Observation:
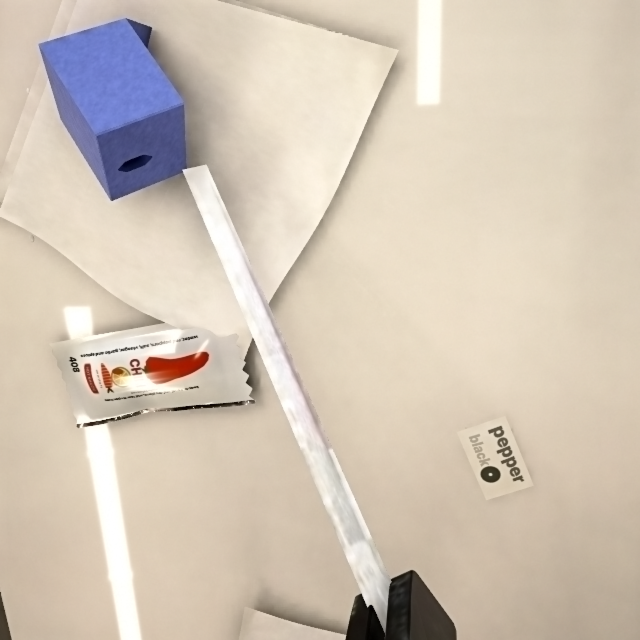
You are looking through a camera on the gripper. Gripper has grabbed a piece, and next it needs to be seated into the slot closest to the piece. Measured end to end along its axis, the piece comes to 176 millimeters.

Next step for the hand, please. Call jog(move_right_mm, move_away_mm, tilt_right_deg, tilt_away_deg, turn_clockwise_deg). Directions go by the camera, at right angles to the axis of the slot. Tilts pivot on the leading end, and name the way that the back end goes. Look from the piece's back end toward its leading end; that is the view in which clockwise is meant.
jog(-16.0, -3.3, 9, 5, 0)
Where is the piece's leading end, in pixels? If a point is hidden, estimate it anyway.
(194, 167)
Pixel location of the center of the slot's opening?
(135, 163)
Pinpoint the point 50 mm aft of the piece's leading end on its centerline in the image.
(246, 288)
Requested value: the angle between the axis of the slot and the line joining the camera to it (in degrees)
54.5°
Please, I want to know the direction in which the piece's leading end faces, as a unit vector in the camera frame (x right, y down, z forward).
[-0.40, -0.84, 0.36]
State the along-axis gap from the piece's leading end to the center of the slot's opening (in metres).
0.0113 m
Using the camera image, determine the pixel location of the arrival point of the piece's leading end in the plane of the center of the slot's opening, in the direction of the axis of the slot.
(178, 143)
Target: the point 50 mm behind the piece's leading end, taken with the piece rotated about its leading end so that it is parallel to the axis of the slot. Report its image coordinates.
(271, 281)
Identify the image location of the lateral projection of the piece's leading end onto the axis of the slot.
(151, 187)
